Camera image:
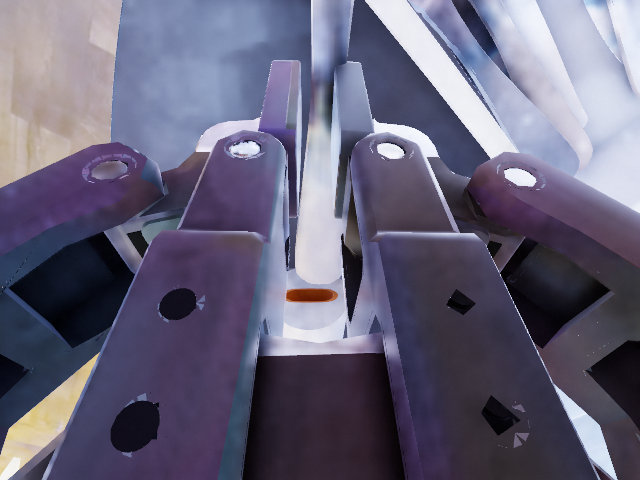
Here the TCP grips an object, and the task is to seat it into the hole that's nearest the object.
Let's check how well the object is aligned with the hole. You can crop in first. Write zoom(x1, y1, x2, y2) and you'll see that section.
zoom(220, 140, 430, 350)
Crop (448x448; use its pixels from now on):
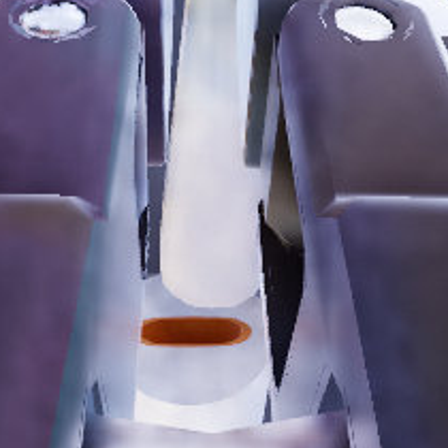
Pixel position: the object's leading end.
[212, 304]
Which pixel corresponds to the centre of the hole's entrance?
[191, 331]
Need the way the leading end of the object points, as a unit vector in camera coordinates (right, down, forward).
[-0.03, 0.70, 0.71]
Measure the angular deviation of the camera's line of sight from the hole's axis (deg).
35°
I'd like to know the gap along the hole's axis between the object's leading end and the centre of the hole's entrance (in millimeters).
11.6 mm
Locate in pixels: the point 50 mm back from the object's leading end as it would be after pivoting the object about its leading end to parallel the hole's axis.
[220, 108]
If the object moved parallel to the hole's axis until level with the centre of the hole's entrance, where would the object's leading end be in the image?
[211, 336]
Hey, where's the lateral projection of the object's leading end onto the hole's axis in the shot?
[191, 299]
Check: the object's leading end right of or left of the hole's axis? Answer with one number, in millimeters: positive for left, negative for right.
-4.5
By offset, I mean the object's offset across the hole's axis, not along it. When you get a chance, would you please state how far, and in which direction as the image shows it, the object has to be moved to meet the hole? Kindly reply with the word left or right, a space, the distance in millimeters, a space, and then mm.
left 4.5 mm
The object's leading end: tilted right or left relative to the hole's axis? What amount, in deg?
0°
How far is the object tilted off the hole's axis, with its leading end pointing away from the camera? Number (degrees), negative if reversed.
0
